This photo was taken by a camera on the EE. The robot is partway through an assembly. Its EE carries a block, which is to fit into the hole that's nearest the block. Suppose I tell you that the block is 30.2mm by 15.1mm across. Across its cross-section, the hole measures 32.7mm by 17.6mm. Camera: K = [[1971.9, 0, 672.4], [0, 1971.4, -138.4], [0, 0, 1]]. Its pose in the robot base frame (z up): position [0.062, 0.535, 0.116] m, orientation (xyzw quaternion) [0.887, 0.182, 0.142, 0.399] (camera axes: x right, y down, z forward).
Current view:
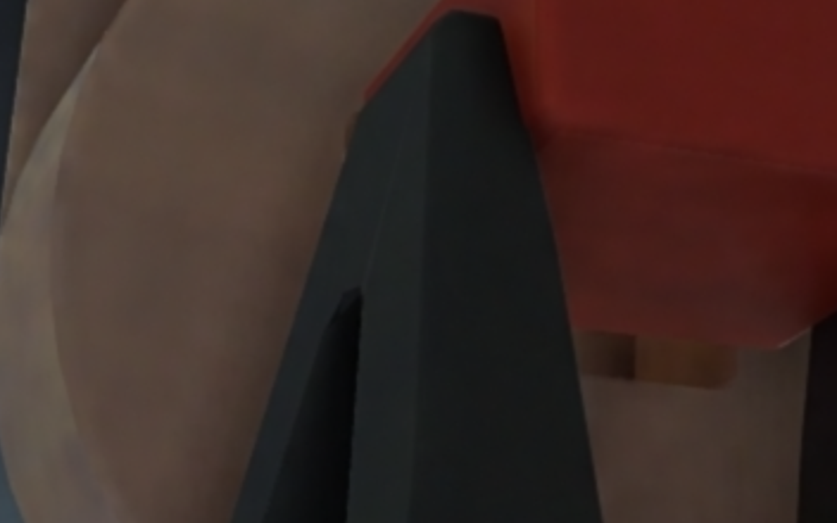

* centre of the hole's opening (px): [545, 252]
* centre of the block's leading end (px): [572, 224]
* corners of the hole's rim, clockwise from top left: [347, 107], [735, 172], [737, 392], [327, 344]
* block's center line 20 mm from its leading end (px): [712, 104]
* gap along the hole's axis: 18 mm
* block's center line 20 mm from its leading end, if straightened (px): [713, 133]
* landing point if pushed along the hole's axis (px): [473, 287]

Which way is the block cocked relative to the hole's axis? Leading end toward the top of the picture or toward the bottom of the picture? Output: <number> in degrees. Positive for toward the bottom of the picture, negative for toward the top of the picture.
5

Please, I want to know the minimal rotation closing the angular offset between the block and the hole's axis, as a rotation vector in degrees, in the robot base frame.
[5, 0, 0]

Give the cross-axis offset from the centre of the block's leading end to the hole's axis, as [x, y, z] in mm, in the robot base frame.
[5.7, 0.8, -3.3]

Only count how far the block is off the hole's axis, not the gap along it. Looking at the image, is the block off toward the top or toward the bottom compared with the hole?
It's off toward the bottom of the image.

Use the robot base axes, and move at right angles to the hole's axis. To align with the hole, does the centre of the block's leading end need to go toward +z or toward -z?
-z
